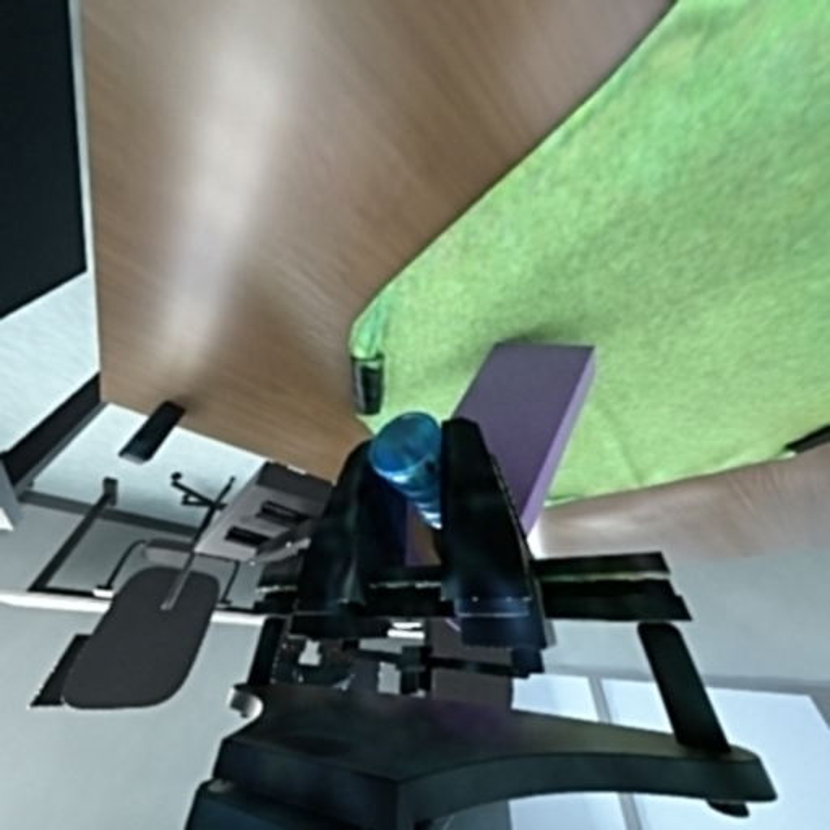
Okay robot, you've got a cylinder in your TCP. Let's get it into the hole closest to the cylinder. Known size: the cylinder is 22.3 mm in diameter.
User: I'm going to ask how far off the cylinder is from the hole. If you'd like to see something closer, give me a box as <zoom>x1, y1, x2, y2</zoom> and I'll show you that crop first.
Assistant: <zoom>330, 390, 560, 620</zoom>
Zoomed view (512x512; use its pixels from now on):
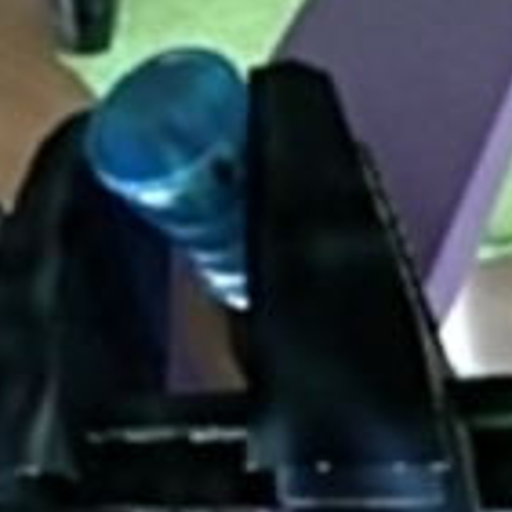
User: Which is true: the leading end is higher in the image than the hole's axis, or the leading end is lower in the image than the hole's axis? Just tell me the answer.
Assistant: higher
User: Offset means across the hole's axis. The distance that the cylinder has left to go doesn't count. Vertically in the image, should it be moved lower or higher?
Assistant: Lower
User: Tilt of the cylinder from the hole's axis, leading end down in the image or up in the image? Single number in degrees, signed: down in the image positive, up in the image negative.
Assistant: 4
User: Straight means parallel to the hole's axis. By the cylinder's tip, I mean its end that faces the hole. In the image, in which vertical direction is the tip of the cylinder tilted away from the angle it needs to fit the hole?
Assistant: Down
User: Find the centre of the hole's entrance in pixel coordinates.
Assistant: [272, 298]
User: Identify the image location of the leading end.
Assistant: [258, 237]
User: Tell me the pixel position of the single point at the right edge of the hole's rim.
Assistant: [352, 285]
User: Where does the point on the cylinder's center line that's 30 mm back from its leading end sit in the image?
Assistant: [178, 132]
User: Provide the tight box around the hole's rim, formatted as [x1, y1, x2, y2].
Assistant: [199, 222, 353, 387]
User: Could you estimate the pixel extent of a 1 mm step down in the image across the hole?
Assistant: 6.0
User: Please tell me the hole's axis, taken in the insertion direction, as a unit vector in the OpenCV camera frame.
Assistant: [0.43, 0.59, 0.68]
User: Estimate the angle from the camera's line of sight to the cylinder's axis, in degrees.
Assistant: 34°
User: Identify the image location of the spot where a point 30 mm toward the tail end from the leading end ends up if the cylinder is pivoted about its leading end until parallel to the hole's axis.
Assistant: [177, 145]
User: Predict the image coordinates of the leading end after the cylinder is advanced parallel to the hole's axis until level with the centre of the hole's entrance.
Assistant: [279, 261]
